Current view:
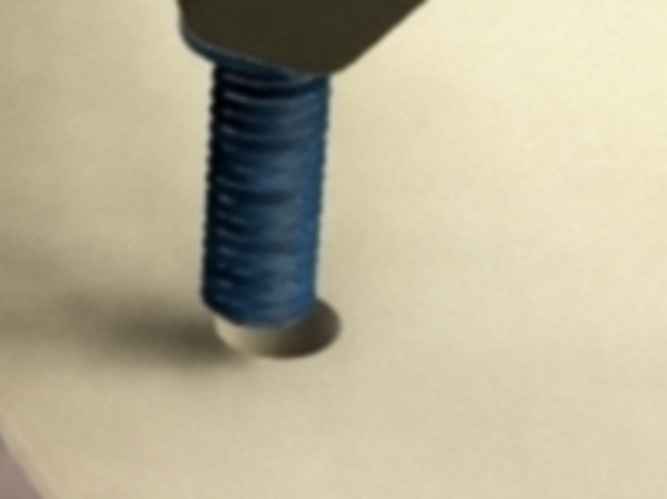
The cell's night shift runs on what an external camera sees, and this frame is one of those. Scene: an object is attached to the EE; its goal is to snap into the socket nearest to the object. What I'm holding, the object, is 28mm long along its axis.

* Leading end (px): [257, 300]
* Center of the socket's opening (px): [277, 321]
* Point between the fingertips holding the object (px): [249, 19]
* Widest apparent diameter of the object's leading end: 115 px
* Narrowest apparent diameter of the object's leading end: 61 px
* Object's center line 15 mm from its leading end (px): [269, 109]
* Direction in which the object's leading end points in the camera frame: [-0.07, 0.91, 0.40]
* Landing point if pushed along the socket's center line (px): [255, 354]
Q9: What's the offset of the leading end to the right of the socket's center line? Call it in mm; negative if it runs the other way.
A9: -1.5
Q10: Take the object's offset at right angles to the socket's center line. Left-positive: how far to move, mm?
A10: -1.5 mm
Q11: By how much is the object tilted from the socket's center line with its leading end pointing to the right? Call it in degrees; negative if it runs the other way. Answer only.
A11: -1
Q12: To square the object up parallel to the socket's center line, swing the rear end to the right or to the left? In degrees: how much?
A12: Left, 1°
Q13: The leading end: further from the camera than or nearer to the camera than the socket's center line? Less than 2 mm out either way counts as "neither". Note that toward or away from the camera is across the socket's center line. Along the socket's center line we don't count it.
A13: Nearer
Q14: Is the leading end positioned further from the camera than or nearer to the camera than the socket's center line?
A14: Nearer
